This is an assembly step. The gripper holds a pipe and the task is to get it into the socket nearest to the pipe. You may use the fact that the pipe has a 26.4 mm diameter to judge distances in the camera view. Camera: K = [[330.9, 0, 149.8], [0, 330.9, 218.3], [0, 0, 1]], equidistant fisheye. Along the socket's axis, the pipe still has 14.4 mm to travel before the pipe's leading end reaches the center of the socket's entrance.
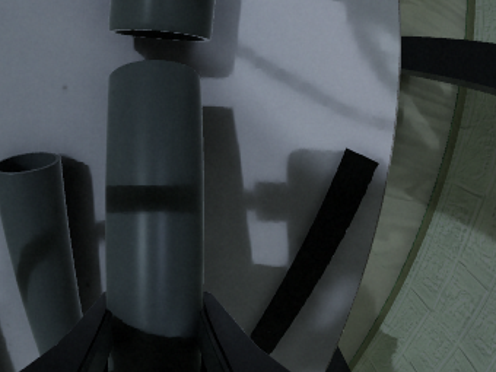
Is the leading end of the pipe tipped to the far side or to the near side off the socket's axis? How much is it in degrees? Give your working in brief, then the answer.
If it were straight, the pipe would be seen about 93° from end-on
It's seen about 66° from end-on
Its back end leans 93 - 66 = 27° to the near side, so its leading end points to the far side
=> 27° to the far side

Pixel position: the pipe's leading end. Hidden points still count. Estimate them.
(154, 80)

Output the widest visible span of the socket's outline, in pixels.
89

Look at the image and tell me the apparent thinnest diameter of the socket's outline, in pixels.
7

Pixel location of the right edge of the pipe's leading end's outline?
(200, 81)

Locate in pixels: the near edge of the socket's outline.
(160, 30)

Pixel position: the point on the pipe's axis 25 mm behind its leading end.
(154, 165)

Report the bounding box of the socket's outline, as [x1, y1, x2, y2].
[115, 29, 204, 40]

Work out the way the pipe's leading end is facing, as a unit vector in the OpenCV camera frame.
[0.00, -1.00, 0.01]

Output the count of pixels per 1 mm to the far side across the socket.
0.3

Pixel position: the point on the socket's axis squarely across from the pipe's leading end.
(155, 78)

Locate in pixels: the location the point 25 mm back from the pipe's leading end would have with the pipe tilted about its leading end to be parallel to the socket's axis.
(147, 162)

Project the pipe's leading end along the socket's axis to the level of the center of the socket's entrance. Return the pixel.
(158, 31)
